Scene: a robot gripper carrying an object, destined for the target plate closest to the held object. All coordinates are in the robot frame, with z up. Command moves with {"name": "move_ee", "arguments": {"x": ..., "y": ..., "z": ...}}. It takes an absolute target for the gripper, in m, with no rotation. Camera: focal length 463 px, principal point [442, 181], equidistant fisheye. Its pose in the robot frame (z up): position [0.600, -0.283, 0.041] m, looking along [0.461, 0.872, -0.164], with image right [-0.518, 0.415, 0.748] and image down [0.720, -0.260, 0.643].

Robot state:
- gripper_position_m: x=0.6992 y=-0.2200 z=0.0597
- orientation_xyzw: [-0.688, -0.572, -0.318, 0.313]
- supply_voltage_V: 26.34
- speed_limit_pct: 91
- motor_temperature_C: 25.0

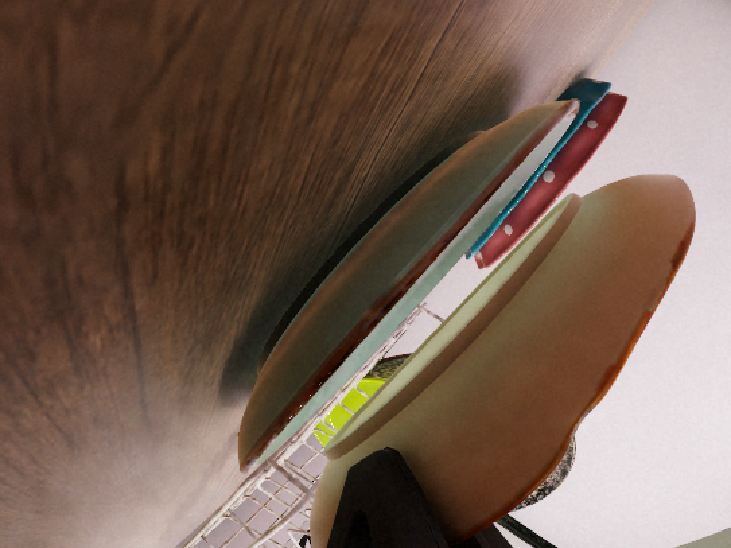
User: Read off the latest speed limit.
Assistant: 91%
